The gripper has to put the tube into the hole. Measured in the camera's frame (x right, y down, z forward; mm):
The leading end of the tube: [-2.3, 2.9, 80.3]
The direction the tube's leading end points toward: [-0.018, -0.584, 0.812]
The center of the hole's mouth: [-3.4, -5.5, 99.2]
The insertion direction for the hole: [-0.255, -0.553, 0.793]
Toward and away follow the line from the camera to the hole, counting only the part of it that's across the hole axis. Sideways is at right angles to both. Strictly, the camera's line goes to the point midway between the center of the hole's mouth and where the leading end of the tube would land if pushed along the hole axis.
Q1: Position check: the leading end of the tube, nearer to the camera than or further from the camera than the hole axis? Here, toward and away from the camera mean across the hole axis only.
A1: nearer
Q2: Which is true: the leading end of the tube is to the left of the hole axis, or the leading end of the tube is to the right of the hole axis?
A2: left
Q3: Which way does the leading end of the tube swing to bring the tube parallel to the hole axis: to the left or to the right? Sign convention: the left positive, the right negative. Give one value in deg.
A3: 13
